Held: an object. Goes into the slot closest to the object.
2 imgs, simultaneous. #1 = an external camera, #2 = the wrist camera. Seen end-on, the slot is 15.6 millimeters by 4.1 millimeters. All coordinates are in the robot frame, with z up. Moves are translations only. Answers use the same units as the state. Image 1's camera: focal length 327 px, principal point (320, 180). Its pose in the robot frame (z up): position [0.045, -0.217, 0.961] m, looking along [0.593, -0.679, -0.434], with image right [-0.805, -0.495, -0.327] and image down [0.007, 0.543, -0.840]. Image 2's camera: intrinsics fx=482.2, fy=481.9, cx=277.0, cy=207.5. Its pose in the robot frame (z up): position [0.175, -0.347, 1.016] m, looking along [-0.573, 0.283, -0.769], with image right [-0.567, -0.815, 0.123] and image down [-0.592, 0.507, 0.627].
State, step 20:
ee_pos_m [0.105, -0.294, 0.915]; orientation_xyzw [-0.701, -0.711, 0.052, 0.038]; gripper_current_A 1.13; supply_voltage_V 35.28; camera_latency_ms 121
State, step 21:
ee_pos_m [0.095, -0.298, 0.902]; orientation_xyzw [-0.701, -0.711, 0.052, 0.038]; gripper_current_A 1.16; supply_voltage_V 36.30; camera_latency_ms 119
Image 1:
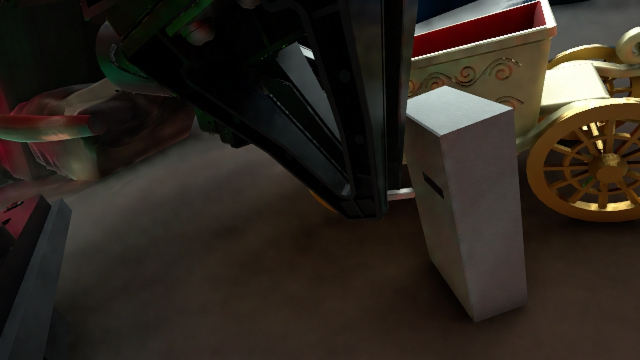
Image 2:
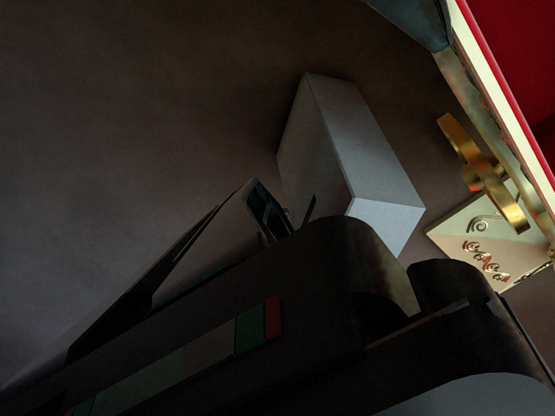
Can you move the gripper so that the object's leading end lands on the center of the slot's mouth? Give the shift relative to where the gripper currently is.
[-0.005, -0.004, 0.000]
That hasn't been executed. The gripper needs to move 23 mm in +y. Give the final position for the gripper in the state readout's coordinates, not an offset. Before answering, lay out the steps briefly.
Now at [0.095, -0.298, 0.902]
Move by [0.000, 0.023, 0.000]
x: 0.095 + 0.000 = 0.095
y: -0.298 + 0.023 = -0.275
z: 0.902 + 0.000 = 0.902
So: [0.095, -0.275, 0.902]
